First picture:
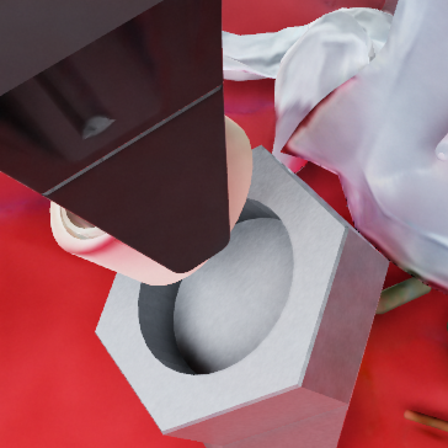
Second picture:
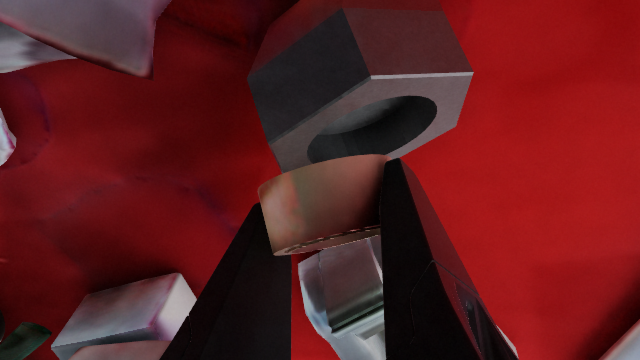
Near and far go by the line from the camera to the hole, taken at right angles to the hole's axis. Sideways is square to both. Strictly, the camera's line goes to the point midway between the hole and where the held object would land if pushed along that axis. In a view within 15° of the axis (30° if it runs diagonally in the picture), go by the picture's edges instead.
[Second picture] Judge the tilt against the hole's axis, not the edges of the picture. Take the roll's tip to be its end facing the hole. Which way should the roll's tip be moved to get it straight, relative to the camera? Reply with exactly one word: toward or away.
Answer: away
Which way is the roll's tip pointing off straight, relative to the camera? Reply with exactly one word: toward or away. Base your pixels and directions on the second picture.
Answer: toward
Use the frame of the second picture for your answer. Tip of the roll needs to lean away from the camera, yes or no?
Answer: Yes
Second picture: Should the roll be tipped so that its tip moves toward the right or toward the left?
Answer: Its tip should move toward the left.
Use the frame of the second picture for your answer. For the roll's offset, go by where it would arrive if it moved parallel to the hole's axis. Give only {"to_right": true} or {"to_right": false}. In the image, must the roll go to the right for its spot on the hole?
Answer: {"to_right": true}
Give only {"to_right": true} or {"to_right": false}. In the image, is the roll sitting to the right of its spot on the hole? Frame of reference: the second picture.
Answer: {"to_right": false}
